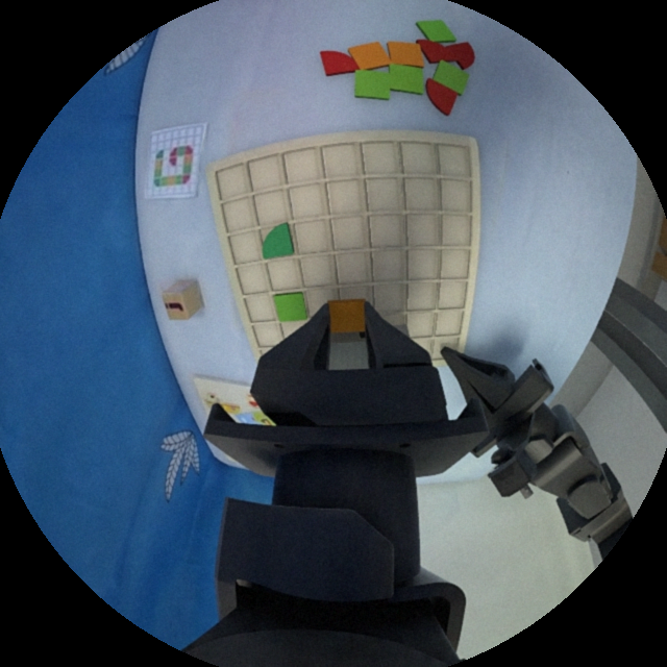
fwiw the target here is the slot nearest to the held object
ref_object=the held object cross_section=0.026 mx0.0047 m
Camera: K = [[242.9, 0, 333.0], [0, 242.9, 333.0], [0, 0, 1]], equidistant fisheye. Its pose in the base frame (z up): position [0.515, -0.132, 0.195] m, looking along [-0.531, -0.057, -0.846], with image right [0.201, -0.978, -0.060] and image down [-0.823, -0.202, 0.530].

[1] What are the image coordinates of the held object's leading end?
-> [348, 330]

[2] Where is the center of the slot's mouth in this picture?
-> [377, 334]

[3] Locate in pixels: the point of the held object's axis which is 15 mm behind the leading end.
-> [347, 314]

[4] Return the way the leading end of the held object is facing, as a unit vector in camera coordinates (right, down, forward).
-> [0.11, 0.72, 0.69]

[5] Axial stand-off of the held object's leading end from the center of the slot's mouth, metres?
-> 0.0082 m

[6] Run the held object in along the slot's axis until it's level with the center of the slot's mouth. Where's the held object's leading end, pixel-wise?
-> [349, 337]

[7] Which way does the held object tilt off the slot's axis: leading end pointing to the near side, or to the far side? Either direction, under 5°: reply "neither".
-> neither

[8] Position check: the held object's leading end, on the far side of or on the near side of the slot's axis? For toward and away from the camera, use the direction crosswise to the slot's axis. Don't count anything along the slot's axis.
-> near side

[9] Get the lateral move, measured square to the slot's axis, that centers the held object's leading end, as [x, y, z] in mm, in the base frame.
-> [7.0, -20.3, -2.0]

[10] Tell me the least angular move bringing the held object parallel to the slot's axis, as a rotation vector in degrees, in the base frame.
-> [0, -1, 1]
